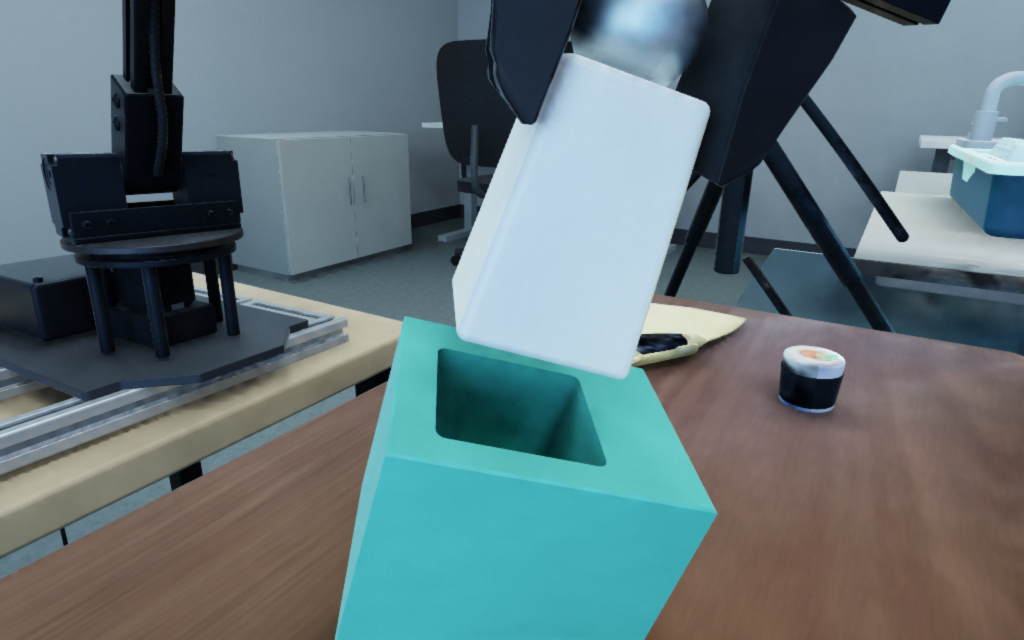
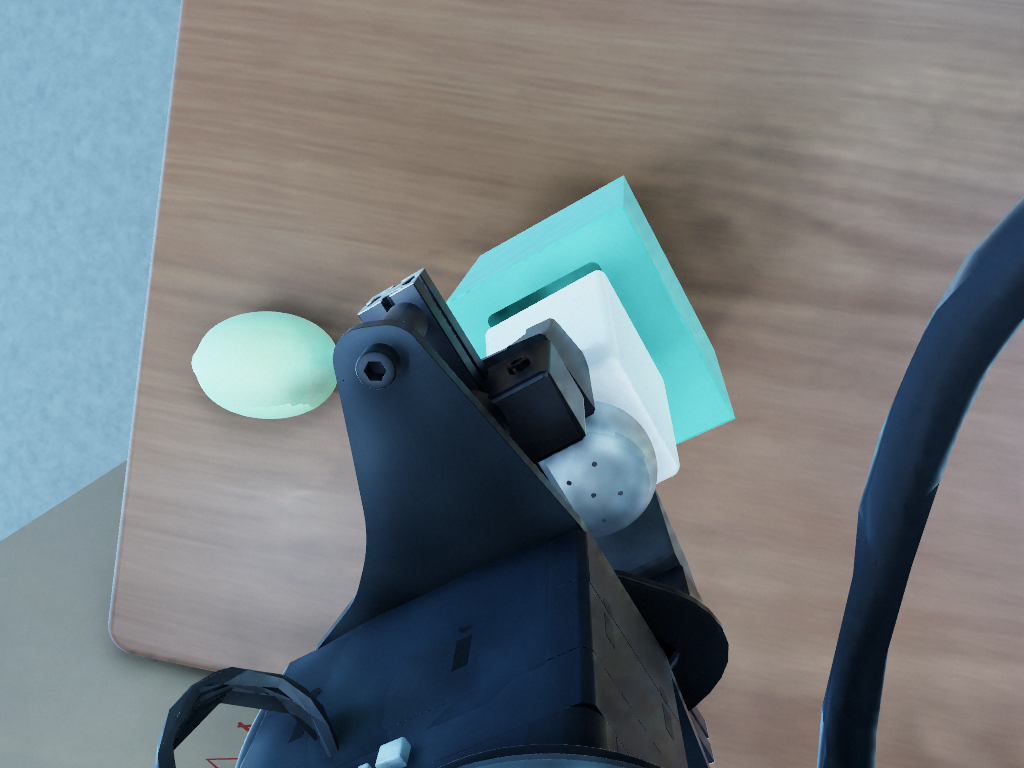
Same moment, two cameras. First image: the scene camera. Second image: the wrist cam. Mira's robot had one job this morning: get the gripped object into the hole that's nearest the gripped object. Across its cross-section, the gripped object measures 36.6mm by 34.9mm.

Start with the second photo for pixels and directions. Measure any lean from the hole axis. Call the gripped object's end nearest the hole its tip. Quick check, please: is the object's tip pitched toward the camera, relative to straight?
No
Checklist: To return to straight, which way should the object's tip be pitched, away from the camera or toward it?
The tip should be pitched 2° toward the camera.
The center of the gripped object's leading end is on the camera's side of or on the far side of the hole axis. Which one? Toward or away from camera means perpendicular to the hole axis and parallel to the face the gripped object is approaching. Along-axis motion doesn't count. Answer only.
Camera's side
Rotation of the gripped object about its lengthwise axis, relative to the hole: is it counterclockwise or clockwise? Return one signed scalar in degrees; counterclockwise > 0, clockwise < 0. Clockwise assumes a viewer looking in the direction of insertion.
0
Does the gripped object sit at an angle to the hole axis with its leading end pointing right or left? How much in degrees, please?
Left, 5°
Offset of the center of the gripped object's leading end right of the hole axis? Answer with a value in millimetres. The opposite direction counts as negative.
+2
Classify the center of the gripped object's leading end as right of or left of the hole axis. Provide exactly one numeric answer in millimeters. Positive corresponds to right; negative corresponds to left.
+2
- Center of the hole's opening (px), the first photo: (516, 402)
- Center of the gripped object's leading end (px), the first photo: (531, 328)
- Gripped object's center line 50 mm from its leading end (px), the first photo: (613, 103)
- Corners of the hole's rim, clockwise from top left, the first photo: (437, 346), (578, 376), (608, 468), (435, 436)
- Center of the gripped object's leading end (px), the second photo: (574, 357)
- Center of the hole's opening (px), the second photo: (571, 345)
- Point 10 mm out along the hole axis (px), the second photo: (569, 357)
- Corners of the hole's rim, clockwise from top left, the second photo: (484, 318), (595, 259), (658, 372), (548, 424)
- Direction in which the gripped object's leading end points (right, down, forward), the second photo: [0.03, -0.36, 0.93]
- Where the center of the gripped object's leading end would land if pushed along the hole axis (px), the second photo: (578, 336)
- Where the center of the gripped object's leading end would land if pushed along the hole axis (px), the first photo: (508, 393)
